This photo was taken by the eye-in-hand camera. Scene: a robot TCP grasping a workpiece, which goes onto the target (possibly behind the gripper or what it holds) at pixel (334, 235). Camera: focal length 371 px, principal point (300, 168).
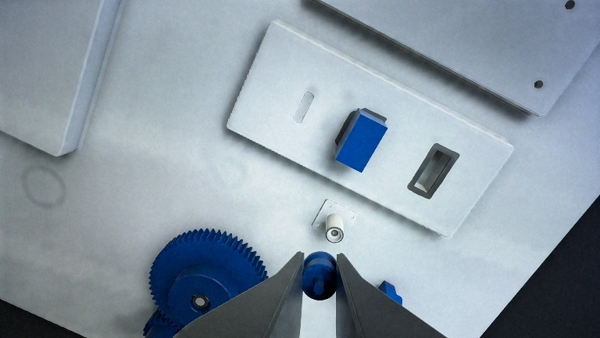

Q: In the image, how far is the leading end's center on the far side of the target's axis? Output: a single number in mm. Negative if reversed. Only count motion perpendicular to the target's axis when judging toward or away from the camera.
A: 2.6
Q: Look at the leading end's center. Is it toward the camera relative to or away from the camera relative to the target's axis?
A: away
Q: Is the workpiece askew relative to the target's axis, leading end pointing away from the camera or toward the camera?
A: away
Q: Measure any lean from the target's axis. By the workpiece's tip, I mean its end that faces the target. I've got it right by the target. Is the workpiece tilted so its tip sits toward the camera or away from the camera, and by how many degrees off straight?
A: Tip away from the camera, 14.4°
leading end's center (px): (320, 269)
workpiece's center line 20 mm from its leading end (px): (318, 287)
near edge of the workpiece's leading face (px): (320, 250)
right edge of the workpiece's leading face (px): (338, 269)
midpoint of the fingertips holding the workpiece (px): (322, 268)
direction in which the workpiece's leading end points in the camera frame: [0.08, -0.06, 0.99]
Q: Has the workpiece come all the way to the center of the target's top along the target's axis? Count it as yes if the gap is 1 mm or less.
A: no
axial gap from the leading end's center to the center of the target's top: 23.9 mm
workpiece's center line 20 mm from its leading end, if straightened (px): (318, 301)
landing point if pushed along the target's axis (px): (322, 240)
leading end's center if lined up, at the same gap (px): (334, 263)
